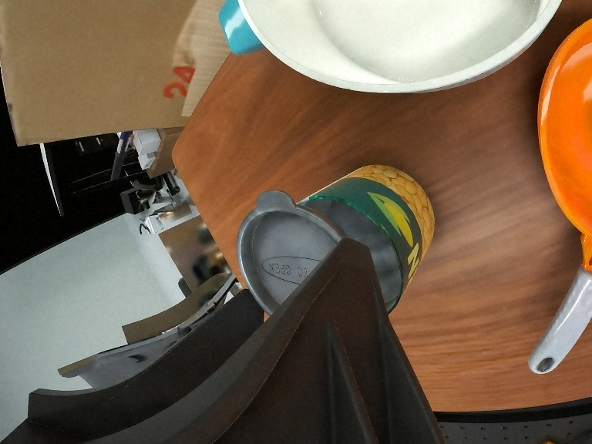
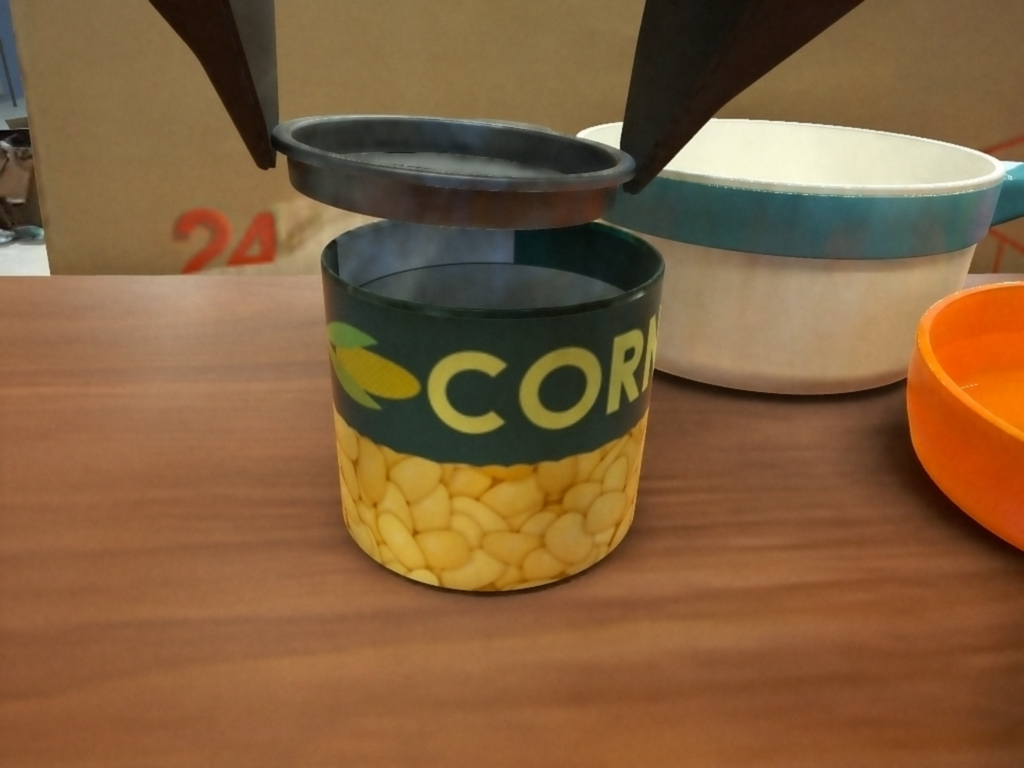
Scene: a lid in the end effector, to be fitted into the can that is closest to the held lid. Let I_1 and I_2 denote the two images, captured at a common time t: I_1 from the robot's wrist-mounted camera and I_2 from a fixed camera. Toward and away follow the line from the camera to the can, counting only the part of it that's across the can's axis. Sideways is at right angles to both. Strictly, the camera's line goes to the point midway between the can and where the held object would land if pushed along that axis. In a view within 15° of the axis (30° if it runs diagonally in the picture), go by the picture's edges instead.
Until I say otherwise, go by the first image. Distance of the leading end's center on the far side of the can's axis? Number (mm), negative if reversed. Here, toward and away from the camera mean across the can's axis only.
5.2

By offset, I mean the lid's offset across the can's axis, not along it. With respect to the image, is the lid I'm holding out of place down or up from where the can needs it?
up

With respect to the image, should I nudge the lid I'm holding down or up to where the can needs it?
down

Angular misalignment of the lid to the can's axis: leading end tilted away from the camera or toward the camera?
Away

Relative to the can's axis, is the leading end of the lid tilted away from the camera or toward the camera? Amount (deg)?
4° away

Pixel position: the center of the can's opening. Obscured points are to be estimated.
(334, 266)

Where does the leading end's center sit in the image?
(304, 270)

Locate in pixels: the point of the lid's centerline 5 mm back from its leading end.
(297, 276)

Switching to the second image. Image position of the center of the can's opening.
(493, 250)

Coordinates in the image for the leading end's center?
(455, 188)

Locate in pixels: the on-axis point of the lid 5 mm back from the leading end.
(457, 160)

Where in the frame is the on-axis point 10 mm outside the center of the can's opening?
(494, 197)

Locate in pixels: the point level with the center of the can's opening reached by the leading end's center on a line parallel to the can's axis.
(456, 242)

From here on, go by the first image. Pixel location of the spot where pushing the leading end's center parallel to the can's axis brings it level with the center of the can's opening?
(318, 259)

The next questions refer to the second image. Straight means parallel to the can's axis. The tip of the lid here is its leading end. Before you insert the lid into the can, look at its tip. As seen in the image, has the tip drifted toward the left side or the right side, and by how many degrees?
The left side, 4 degrees

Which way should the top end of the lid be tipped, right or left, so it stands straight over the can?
It should be tipped left.

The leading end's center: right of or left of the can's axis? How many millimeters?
7.2 mm left

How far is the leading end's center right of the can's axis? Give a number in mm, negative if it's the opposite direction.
-7.2
